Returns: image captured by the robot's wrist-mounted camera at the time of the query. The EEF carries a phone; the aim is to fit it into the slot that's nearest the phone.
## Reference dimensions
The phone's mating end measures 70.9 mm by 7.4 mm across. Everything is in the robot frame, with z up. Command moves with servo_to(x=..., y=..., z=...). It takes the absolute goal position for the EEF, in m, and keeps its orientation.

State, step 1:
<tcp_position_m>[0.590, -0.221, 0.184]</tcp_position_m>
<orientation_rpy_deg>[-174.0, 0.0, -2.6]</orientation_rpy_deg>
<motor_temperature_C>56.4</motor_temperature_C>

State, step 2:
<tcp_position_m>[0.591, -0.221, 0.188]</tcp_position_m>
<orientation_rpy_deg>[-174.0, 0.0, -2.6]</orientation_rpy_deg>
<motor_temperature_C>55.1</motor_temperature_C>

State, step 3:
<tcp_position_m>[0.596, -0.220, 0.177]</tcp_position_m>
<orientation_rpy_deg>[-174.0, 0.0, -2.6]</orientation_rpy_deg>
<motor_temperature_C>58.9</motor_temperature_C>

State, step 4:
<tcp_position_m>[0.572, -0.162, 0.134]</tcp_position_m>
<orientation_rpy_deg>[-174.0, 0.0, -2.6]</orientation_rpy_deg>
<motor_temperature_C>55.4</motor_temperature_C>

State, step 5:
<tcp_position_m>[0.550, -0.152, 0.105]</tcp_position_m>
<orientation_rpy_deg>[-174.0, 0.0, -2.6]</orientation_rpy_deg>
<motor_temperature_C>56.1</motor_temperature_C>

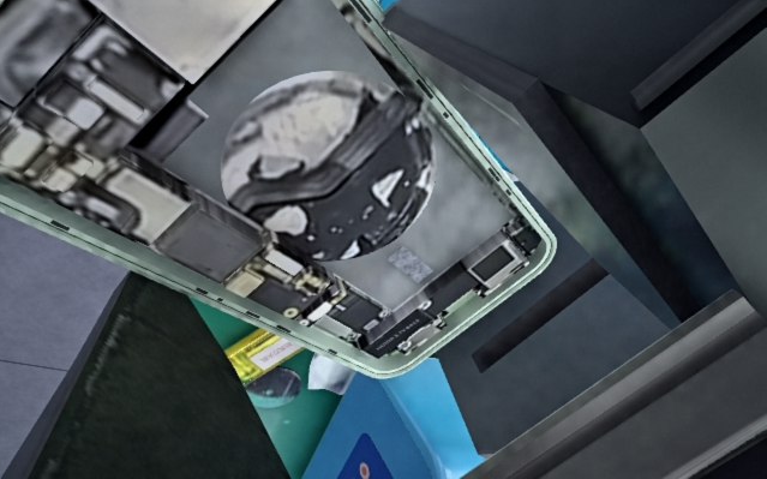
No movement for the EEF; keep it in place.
servo_to(x=0.550, y=-0.152, z=0.105)
